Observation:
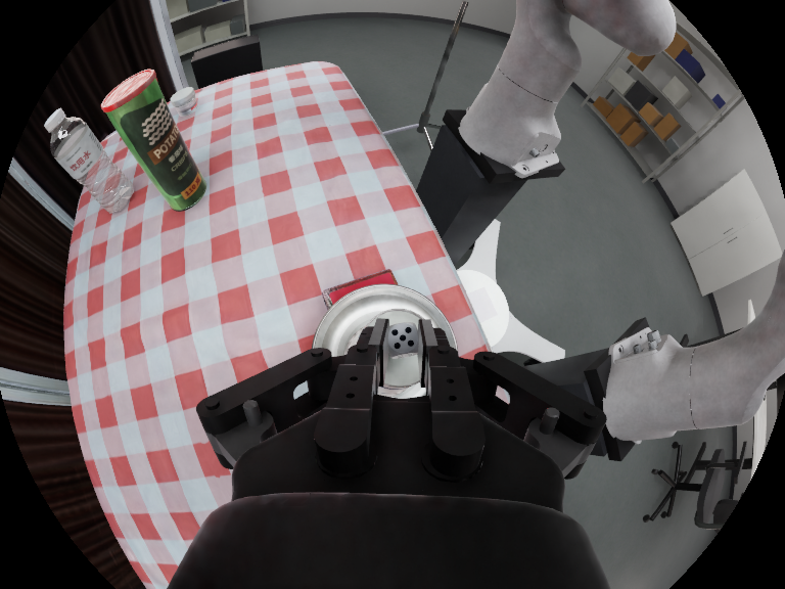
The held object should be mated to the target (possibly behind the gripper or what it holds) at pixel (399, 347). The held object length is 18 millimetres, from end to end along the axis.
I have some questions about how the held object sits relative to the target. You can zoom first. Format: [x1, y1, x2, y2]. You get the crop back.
[330, 260, 470, 400]
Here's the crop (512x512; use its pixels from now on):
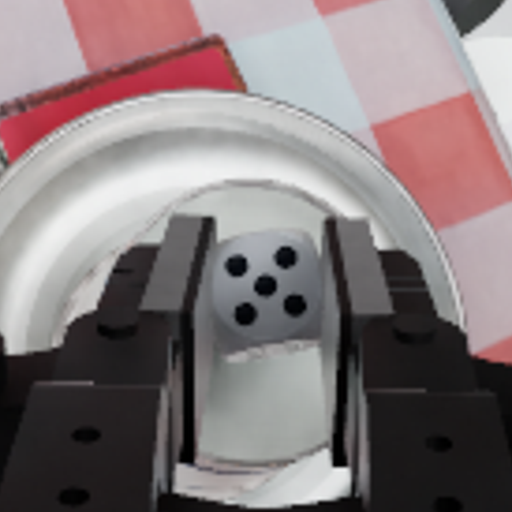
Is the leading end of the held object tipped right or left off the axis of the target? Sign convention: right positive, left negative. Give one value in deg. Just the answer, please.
12.3
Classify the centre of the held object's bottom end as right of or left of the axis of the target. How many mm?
left, 0.8 mm
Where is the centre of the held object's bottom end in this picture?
(266, 305)
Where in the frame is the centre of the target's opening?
(255, 319)
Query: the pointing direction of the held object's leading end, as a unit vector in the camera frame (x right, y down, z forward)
[0.04, 0.34, 0.94]
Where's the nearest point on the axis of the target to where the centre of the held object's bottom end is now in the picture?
(271, 308)
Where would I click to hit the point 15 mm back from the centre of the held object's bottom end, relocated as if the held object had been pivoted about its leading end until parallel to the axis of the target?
(287, 290)
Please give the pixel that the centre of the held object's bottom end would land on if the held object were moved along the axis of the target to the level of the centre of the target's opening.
(251, 317)
